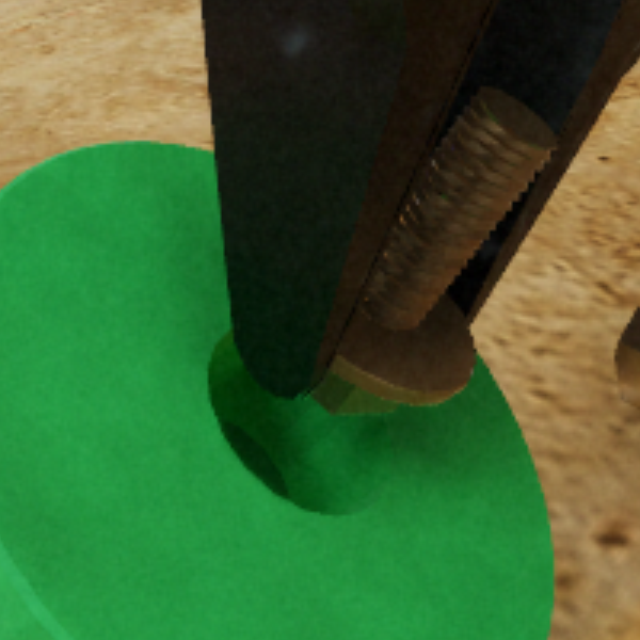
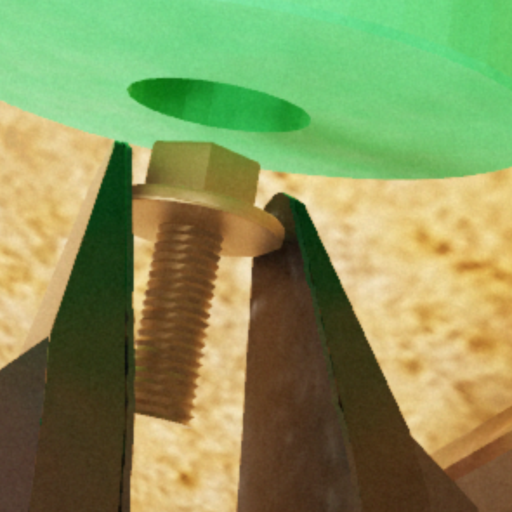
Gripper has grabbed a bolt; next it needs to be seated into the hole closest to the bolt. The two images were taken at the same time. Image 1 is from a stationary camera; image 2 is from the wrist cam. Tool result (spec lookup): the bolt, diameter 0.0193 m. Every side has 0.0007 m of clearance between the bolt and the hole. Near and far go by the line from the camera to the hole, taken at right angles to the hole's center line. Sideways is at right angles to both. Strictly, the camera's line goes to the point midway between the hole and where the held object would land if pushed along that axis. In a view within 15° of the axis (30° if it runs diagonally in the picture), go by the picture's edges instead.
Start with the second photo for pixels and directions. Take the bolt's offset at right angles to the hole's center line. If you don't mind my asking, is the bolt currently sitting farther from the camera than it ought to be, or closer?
closer
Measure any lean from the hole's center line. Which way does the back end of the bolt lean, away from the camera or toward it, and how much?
Toward the camera, 9 degrees.
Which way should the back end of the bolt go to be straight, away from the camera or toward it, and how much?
Away from the camera, 9 degrees.
